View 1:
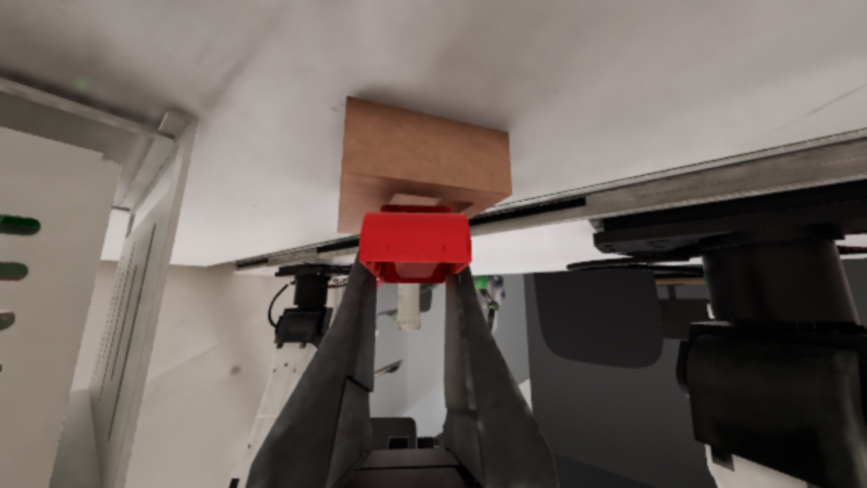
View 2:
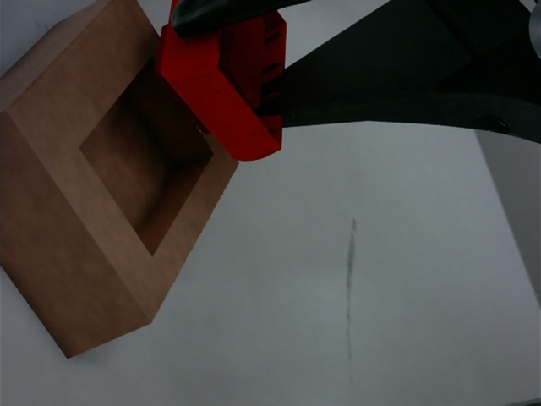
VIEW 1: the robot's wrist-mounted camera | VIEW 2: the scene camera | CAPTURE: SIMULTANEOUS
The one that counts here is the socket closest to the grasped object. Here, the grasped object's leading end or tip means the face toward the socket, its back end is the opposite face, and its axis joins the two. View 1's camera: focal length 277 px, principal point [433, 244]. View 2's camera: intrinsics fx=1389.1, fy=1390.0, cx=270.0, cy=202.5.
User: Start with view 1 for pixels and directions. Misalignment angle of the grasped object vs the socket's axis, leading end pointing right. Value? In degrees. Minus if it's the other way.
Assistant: 0

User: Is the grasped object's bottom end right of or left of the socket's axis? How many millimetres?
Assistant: 0.1 mm right

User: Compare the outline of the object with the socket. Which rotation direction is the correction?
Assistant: Clockwise

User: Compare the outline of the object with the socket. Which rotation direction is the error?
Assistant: Counterclockwise

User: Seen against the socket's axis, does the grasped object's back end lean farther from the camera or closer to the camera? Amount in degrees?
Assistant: 3 deg closer

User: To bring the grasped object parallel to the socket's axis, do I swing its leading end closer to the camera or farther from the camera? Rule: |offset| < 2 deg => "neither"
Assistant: Closer

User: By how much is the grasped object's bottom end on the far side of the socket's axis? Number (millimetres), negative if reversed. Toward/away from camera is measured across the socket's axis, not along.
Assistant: -27.5

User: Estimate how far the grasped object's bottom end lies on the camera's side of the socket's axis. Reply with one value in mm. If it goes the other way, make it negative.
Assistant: 27.5

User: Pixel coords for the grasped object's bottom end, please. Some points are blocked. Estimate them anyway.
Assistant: [415, 216]

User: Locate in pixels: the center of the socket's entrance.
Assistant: [415, 218]

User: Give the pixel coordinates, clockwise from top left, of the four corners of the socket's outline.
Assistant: [395, 193], [474, 203], [428, 233], [373, 229]

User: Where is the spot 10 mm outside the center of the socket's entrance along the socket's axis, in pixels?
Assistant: [415, 237]

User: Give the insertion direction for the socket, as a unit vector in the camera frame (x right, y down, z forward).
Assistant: [0.00, -0.98, 0.18]

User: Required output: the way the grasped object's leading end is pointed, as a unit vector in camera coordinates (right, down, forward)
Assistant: [-0.01, -0.97, 0.23]

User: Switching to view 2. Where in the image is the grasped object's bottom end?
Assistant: [184, 80]

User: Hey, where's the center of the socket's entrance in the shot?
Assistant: [151, 150]

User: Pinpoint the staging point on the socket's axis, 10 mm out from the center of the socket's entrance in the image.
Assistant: [181, 136]

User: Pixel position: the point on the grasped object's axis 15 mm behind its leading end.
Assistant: [227, 57]

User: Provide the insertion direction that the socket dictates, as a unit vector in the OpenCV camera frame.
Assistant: [-0.83, 0.38, 0.41]

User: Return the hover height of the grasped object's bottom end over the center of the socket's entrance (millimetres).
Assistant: 7.1

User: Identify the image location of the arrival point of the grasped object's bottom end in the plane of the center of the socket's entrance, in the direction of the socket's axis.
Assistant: [164, 90]

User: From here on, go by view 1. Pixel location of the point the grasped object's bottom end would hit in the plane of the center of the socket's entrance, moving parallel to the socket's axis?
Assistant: [416, 200]
